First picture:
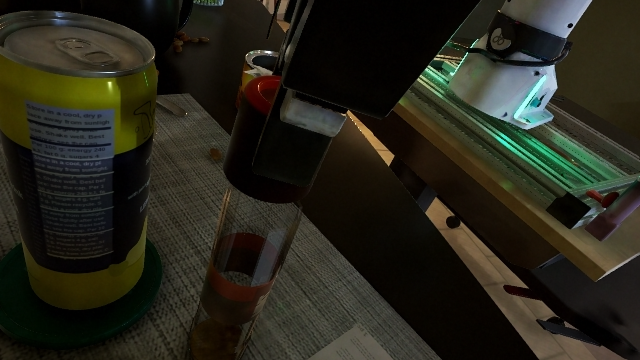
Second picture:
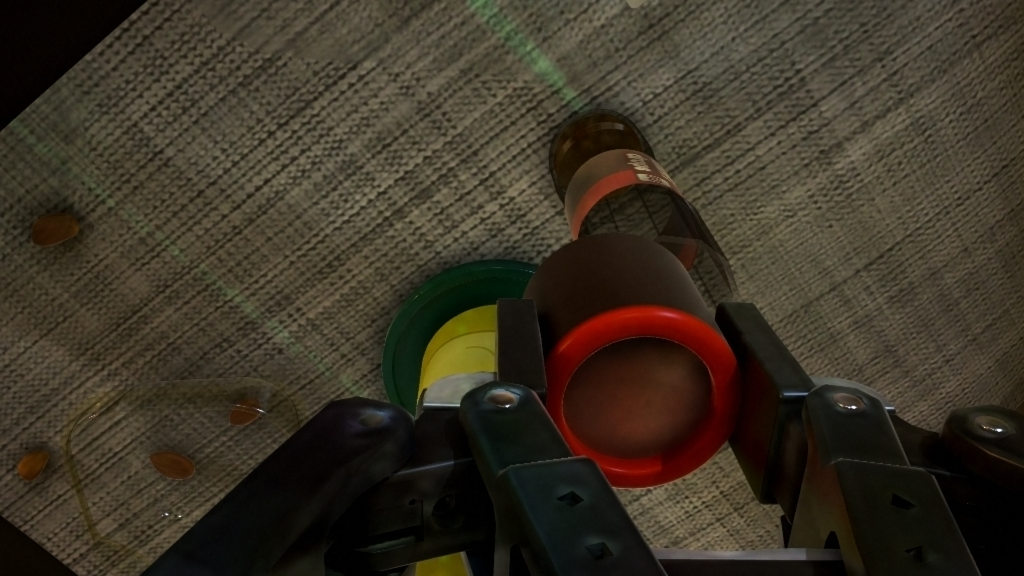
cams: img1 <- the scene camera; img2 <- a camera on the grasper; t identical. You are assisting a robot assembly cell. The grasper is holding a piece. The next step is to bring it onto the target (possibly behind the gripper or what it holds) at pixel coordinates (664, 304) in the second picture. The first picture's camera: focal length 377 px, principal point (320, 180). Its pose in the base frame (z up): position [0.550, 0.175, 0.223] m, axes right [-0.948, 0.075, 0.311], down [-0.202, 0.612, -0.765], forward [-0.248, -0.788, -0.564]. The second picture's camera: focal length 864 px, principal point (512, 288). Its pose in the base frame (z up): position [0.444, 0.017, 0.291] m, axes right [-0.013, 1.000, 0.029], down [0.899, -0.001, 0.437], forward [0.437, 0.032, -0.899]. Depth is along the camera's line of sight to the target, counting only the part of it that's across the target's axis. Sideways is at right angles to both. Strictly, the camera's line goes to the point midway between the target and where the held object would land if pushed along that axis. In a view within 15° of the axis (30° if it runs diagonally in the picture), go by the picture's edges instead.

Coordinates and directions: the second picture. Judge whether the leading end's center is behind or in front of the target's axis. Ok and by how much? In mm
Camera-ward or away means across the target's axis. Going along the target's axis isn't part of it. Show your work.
The second picture: leading end at (608, 315), target at (664, 304)
The first picture: leading end at (268, 173), target at (264, 202)
Let g be the gap along the axis, d the offset away from the second picture's camera, and s the offset to the right in the second picture
s ≈ -12.3 mm
In the second picture it looks -2.2 mm out along the axis: 0.49 g + 0.87 d + 0.06 s = -2.2
In the first picture it looks 12.4 mm out along the axis: 0.76 g - 0.32 d - 0.56 s = 12.4
Solving: g = 5.3 mm, d = -4.7 mm
Answer: in front, 4.7 mm

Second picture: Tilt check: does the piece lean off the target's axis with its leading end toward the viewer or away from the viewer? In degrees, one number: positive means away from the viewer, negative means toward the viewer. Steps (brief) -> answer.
If it were straight, the piece would be seen about 29° from end-on
It's seen about 28° from end-on
Its back end leans 29 - 28 = 1° toward the viewer, so its leading end points away from the viewer
Answer: 1
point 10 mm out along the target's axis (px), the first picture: (270, 184)
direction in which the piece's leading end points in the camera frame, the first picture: [-0.33, 0.76, 0.56]
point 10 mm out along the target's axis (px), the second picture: (673, 325)
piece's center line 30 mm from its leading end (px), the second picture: (628, 388)
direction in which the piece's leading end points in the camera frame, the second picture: [-0.02, -0.42, 0.91]
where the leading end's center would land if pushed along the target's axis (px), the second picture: (605, 304)
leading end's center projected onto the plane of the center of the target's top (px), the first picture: (265, 183)
